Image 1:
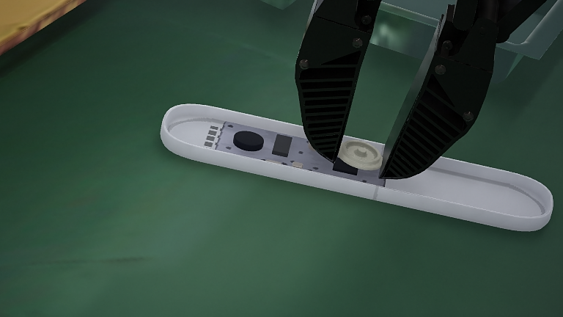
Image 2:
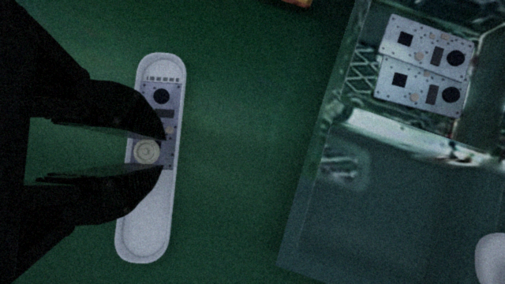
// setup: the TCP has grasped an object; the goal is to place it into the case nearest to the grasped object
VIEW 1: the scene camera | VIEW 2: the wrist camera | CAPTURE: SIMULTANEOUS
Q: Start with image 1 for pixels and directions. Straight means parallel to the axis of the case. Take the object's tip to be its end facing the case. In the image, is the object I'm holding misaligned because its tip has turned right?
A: No
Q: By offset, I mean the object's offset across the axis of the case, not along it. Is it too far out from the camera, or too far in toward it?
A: Too far in toward the camera, 2 mm.
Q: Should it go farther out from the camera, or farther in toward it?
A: Farther out from the camera, 2 mm.
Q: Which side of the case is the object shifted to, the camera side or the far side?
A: The camera side, 2 mm.
